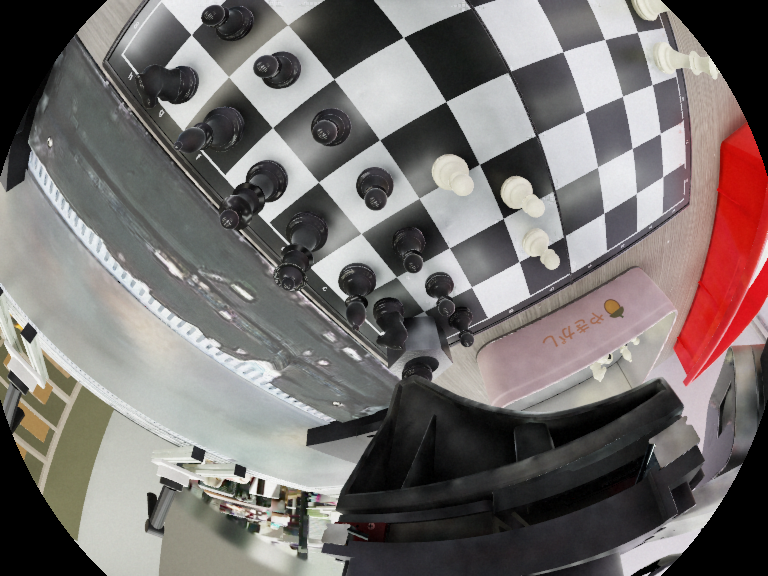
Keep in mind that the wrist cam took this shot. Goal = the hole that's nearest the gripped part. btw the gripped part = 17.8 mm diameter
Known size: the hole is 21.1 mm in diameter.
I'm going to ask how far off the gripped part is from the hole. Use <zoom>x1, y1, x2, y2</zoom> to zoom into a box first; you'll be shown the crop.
<zoom>360, 320, 460, 420</zoom>
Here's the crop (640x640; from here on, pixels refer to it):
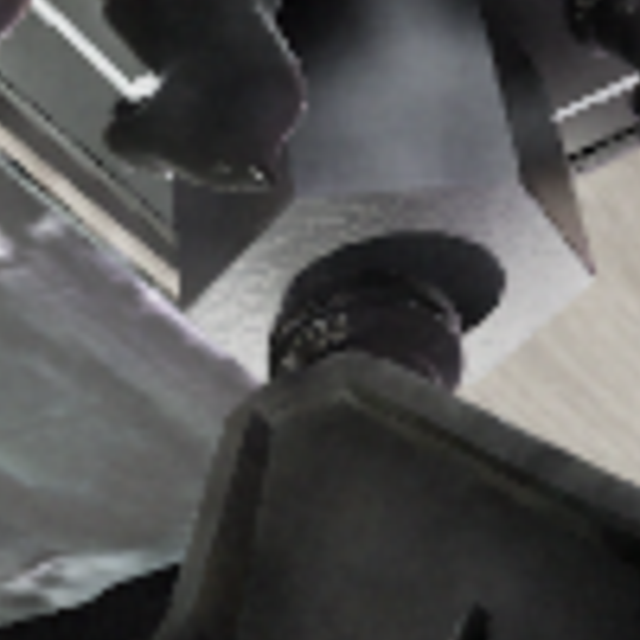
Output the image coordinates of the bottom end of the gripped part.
(362, 332)
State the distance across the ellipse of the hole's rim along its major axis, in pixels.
228 px
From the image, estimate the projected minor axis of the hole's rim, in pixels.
124 px
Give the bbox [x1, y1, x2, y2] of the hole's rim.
[280, 231, 505, 360]
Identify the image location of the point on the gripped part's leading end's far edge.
(372, 394)
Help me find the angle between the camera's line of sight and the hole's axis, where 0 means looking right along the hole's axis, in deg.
57°
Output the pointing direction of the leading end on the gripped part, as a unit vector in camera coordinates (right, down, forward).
[0.02, -0.49, 0.87]
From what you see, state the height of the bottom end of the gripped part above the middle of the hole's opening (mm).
4 mm
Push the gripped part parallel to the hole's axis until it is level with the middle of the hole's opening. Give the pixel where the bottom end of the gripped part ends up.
(357, 301)
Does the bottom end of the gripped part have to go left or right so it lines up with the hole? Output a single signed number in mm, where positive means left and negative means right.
-3
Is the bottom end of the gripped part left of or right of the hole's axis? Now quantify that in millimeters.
left, 3 mm
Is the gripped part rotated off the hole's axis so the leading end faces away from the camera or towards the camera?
away
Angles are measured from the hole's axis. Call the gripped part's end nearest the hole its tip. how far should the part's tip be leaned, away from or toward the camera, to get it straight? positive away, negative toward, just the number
-11°
